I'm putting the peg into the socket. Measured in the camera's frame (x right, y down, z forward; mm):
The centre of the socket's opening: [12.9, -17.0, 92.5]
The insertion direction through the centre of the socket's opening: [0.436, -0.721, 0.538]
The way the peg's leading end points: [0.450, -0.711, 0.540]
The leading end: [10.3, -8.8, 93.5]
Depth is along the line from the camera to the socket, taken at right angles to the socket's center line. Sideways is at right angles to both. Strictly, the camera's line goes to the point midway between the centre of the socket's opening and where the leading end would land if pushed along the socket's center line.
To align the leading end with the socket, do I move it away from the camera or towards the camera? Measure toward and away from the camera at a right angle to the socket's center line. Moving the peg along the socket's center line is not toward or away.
Towards

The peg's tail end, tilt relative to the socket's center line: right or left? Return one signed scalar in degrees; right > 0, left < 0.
-1

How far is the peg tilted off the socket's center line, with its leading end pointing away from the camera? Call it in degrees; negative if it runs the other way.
0
